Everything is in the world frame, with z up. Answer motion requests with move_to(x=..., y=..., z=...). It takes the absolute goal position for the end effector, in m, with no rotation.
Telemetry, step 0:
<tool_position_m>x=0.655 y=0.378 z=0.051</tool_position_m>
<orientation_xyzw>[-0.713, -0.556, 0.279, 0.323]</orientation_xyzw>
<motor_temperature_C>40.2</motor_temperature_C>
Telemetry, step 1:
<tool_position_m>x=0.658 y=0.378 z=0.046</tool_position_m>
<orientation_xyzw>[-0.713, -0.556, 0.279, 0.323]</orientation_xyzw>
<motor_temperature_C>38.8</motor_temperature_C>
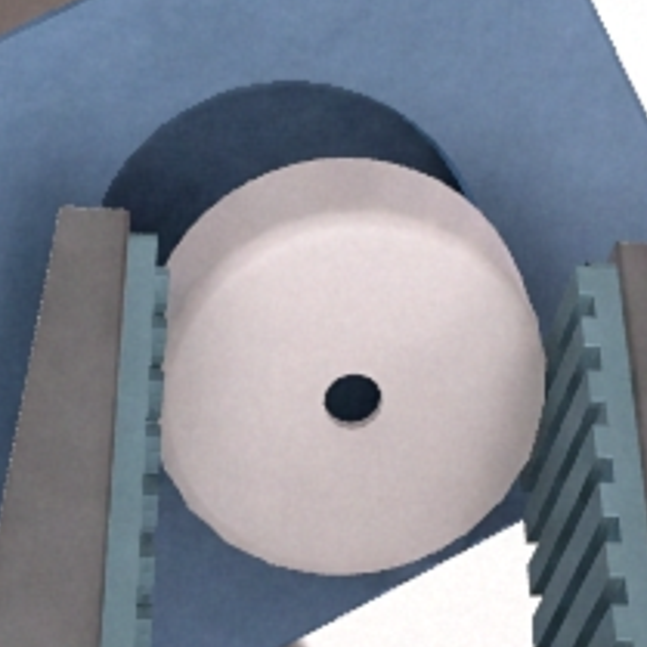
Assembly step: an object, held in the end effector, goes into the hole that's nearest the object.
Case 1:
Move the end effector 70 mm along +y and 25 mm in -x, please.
move_to(x=0.633, y=0.448, z=0.046)
